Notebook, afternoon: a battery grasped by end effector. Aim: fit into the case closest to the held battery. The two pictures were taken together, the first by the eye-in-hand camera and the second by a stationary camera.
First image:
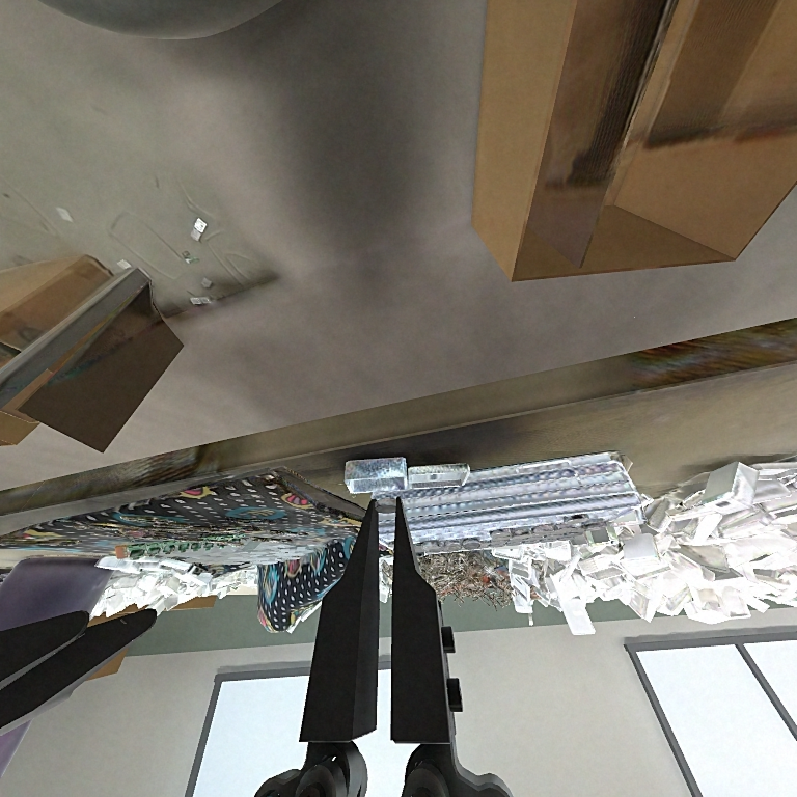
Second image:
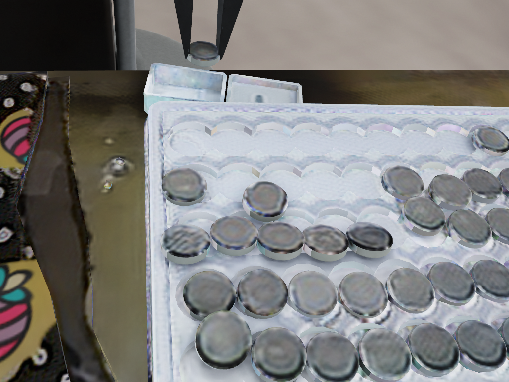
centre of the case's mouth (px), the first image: (377, 485)
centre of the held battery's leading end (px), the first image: (387, 501)
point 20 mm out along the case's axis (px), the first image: (377, 534)
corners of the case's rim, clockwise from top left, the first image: (347, 480), (404, 476), (404, 488), (353, 492)
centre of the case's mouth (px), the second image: (186, 83)
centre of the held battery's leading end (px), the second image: (203, 58)
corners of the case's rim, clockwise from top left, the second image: (154, 64), (223, 74), (220, 102), (147, 92)
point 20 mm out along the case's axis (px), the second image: (189, 33)
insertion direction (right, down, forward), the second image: [-0.15, 0.63, 0.76]
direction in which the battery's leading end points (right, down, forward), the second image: [-0.14, 0.65, 0.74]
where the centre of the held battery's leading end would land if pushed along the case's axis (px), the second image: (201, 78)
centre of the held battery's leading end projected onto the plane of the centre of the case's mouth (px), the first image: (387, 481)
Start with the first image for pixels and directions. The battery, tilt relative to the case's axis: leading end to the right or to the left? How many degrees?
0.7° right
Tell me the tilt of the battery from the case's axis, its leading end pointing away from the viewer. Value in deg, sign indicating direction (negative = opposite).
1.8
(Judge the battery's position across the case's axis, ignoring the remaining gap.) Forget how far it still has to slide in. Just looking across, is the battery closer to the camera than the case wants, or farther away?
closer
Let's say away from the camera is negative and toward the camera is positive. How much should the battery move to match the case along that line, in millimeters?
-4.2 mm
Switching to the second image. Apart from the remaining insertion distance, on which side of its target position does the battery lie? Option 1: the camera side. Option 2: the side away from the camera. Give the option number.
2
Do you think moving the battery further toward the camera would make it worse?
No
